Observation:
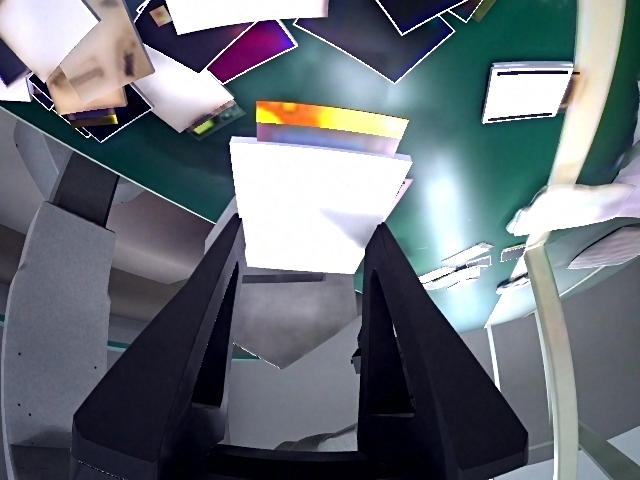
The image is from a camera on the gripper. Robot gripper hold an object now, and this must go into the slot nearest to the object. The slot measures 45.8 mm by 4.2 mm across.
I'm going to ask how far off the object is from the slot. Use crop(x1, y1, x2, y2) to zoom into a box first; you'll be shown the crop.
crop(200, 40, 490, 330)
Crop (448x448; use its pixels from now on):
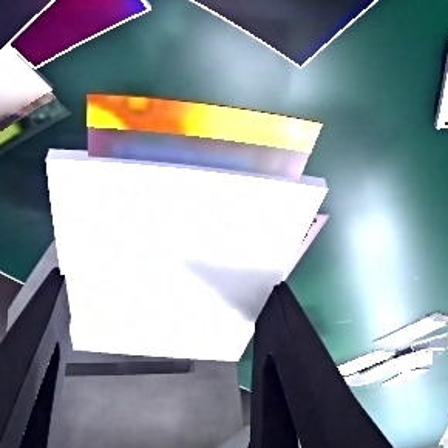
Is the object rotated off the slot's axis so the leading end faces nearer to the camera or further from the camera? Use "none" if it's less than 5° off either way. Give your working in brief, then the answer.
Leading end at (156, 352)
50 mm back along its center line: (182, 223)
If it were straight, that would be at (180, 250)
The difference has a component of 27.8 px further from the camera
At about 4.82 px/mm, that's 27.8 / 4.82 = 5.8 mm
Its rear end leans asin(5.8 / 50) = 7° that way, so its leading end points nearer to the camera
=> Nearer
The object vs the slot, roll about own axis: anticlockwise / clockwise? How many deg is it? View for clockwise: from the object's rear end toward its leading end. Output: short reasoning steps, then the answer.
Across its leading end, its midline runs from (75, 345) to (235, 357)
Matched to the slot, that would run from (75, 353) to (234, 350)
So it's rolled about 6° clockwise
=> 6° clockwise
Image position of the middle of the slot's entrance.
(121, 368)
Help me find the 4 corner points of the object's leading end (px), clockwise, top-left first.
(76, 341), (235, 353), (235, 361), (75, 350)
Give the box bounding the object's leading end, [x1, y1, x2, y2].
[75, 341, 235, 361]
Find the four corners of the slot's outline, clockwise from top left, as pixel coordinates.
(47, 363), (193, 360), (195, 372), (46, 376)
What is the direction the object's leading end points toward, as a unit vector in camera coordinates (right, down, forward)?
[-0.14, 0.52, 0.84]
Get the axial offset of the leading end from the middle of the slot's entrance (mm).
20.5
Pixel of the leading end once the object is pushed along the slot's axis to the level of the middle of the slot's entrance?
(151, 374)
